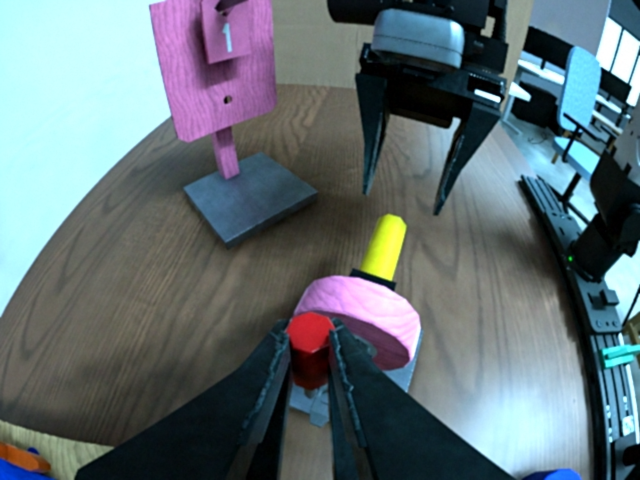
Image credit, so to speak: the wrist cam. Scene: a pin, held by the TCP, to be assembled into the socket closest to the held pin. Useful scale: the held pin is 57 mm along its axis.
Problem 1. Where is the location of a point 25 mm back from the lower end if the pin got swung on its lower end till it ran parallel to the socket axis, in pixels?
(309, 386)

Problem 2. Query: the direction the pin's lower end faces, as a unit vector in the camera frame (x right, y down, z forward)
[-0.03, 0.79, 0.61]

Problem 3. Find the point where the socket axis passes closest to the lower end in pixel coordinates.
(328, 393)

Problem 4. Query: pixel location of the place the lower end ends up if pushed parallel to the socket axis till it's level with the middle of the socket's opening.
(310, 399)

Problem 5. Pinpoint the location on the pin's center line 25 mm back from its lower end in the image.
(310, 375)

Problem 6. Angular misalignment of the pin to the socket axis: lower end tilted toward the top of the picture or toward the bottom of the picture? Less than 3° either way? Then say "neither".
down

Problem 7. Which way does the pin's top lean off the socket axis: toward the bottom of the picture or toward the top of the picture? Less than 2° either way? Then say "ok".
up

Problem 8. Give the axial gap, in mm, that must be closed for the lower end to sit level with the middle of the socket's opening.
Unclear when looking along the axis: about 0 to 13 mm. A look from the side would settle it.

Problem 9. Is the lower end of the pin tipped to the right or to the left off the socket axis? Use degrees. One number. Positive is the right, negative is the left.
-1

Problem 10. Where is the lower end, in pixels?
(310, 396)

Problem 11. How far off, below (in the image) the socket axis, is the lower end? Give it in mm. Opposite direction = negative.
1.9

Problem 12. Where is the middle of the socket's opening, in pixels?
(328, 396)

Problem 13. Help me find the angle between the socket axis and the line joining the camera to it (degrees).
11
